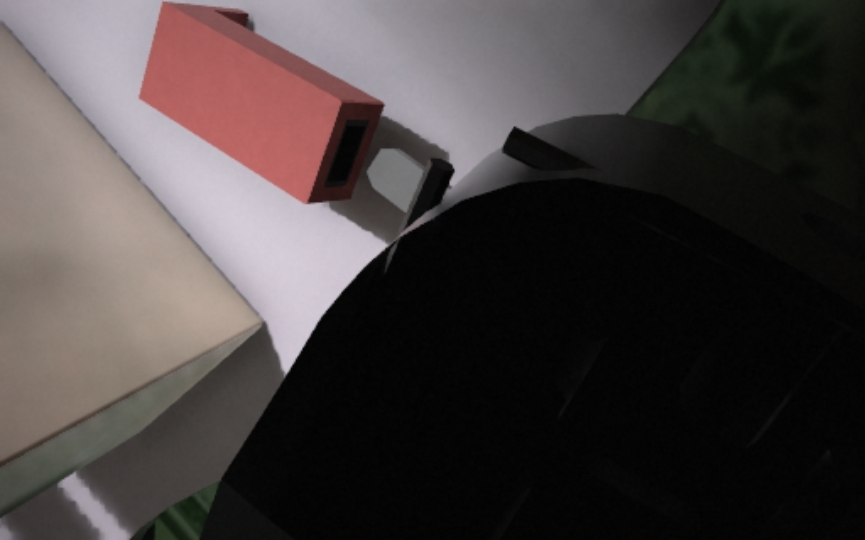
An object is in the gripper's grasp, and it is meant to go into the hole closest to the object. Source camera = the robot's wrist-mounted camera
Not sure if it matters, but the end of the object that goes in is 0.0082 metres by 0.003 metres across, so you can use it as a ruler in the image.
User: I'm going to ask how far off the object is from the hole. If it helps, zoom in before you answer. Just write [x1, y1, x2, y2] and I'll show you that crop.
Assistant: [280, 40, 450, 210]
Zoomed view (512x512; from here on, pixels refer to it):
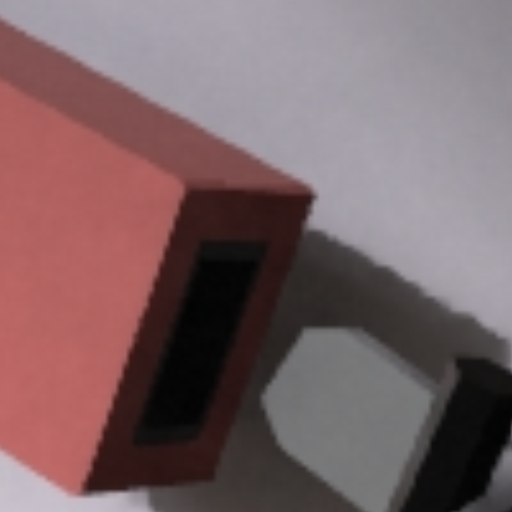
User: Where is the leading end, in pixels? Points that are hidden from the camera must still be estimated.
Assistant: (288, 363)
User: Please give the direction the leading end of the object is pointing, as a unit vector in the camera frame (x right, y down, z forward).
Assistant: [-0.75, -0.59, 0.31]
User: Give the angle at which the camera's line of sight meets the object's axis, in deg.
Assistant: 64°
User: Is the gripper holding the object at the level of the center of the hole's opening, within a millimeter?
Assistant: no
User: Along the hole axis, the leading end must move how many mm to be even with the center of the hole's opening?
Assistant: 5.9 mm
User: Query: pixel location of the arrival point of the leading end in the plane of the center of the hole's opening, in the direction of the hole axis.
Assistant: (213, 319)
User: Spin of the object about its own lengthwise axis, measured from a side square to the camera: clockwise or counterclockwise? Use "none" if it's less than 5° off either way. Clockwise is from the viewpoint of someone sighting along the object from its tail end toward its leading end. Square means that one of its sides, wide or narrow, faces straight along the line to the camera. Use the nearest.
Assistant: counterclockwise
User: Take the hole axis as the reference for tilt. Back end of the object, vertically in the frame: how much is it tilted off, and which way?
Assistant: 6°, down
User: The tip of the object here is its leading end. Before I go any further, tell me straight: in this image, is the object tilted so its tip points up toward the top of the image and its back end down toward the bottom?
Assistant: Yes
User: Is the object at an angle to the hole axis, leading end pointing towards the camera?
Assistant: yes
